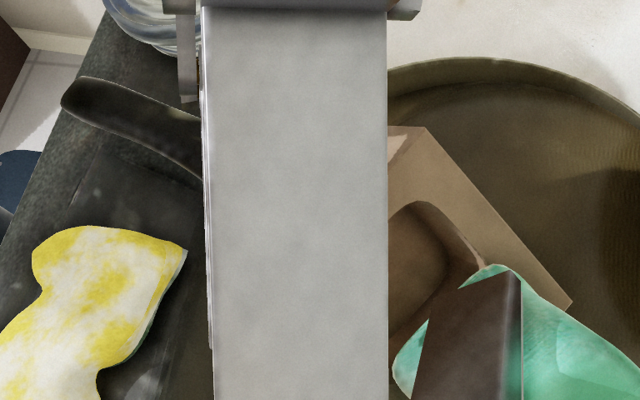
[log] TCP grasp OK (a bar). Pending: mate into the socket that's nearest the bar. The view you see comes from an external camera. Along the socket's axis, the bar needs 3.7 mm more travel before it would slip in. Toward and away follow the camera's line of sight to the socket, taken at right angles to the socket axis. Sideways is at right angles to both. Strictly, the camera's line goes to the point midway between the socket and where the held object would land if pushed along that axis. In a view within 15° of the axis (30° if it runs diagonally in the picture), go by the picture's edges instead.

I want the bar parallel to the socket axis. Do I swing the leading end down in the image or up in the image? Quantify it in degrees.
7° down
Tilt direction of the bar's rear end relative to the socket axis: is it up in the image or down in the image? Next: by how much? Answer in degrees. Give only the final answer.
7° down
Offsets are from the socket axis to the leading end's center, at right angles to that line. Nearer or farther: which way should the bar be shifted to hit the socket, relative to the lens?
Nearer
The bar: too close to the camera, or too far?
Too far
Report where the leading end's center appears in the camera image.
(478, 350)
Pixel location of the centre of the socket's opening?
(408, 296)
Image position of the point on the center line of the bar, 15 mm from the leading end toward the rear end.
(507, 376)
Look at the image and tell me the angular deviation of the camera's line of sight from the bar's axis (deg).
41
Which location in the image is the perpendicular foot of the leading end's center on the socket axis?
(414, 299)
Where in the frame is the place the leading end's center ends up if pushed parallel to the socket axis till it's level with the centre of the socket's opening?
(470, 345)
